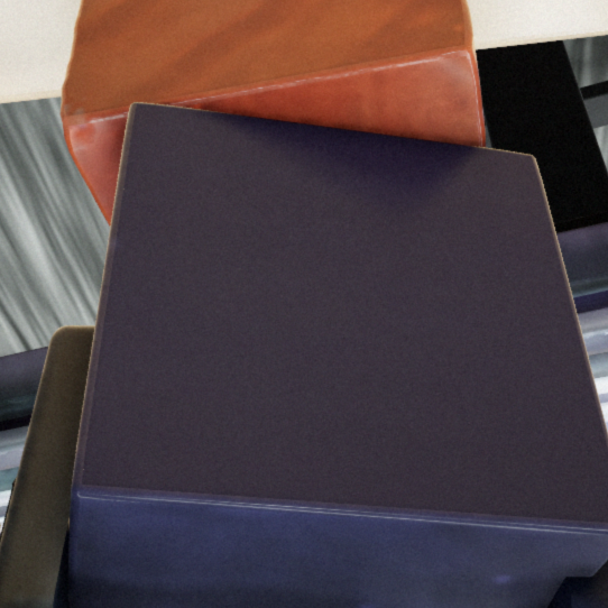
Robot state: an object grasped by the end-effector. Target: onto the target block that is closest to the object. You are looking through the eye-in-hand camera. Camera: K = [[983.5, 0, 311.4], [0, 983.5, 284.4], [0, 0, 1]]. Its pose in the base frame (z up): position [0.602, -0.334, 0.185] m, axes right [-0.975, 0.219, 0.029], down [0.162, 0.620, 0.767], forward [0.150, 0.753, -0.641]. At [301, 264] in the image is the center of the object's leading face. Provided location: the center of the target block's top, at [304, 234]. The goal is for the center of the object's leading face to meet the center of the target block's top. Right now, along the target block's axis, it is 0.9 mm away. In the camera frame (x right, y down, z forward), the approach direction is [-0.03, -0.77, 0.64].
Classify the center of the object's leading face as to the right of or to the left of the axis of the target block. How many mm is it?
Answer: Left, 1 mm

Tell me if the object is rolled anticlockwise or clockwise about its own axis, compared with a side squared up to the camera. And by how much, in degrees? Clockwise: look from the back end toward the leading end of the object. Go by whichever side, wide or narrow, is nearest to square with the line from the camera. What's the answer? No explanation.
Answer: Clockwise, 11.3°

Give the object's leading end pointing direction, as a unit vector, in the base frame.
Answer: [0.00, 0.02, -1.00]

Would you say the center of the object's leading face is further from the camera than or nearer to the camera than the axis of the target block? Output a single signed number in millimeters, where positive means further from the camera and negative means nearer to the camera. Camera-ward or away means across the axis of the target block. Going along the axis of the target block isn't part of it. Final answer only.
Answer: 5

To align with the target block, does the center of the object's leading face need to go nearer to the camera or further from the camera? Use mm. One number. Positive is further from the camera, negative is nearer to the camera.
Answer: -5

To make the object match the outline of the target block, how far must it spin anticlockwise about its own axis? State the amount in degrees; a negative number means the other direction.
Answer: 23.6

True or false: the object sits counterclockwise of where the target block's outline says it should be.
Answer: False.

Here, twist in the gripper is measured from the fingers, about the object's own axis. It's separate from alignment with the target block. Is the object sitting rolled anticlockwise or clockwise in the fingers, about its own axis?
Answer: Clockwise

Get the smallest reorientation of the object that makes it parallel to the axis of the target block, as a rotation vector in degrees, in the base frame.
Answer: [-1, 0, 0]

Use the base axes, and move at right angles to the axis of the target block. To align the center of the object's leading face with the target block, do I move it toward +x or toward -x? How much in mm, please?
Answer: -x, 2 mm

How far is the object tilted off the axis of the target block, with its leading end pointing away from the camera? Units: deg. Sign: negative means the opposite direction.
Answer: 1.3

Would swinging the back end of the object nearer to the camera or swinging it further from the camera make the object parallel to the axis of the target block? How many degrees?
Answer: Further, 1.3°

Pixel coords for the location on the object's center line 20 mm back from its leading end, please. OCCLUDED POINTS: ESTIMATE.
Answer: [304, 384]

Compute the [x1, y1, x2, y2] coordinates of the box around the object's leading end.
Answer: [112, 96, 537, 385]

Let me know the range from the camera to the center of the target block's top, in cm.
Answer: 13.1 cm

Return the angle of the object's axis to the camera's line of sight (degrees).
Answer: 47.6°

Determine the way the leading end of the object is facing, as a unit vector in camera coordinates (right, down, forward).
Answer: [-0.02, -0.75, 0.66]

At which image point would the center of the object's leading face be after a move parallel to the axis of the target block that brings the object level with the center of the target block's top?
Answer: [301, 259]

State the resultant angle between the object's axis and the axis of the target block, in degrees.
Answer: 1.4°
